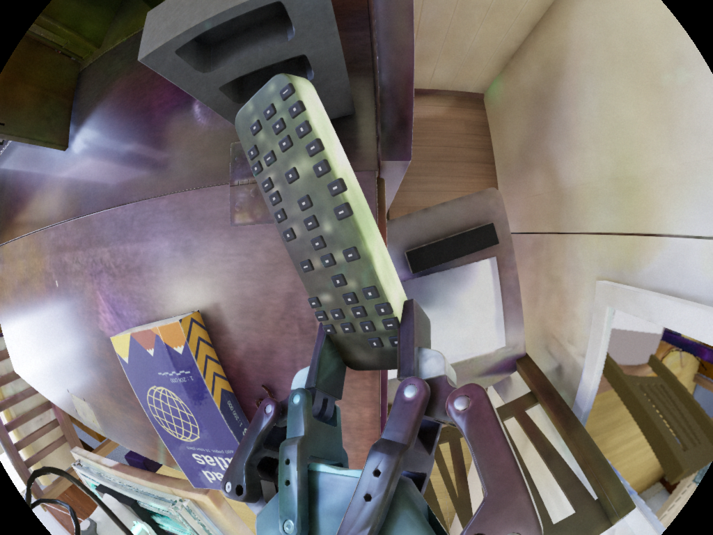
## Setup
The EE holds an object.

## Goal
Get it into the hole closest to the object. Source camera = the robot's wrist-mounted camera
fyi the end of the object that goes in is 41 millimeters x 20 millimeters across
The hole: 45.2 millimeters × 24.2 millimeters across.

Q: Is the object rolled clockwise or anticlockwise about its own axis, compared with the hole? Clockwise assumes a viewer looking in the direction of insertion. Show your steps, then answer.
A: Across its leading end, its midline runs from (247, 114) to (292, 73)
Matched to the hole, that would run from (237, 112) to (300, 78)
So it's rolled about 28° anticlockwise
Answer: Anticlockwise
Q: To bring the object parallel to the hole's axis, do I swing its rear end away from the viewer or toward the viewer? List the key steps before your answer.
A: If it were straight, the object would be seen about 57° from end-on
It's seen about 61° from end-on
Its rear end leans 61 - 57 = 4° away from the viewer, so its leading end points toward the viewer
Answer: Toward
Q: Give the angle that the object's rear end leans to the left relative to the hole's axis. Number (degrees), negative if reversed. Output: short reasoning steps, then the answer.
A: Leading end at (267, 94)
50 mm back along its center line: (307, 185)
If it were straight, that would be at (283, 191)
The difference has a component of 24.5 px to the right
At about 2.28 px/mm, that's 24.5 / 2.28 = 10.7 mm
Its rear end leans asin(10.7 / 50) = 12° that way, so its leading end points to the left
Answer: -12
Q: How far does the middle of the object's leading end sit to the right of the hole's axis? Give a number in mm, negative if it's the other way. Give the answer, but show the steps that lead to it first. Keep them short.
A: Leading end at (267, 94), hole at (267, 81)
Gap along the axis ≈ 10.0 mm
Pushed straight in, it lands at (265, 79)
Its miss has a component of 1.7 px to the left
Scale that way ≈ 2.04 px/mm
Offset = 1.7 / 2.04 = 0.8 mm
Answer: -0.8
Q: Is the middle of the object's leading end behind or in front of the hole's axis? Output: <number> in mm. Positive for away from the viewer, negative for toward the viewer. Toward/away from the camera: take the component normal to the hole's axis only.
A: -2.2
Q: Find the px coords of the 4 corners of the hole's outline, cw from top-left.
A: (215, 87), (305, 53), (316, 79), (238, 105)
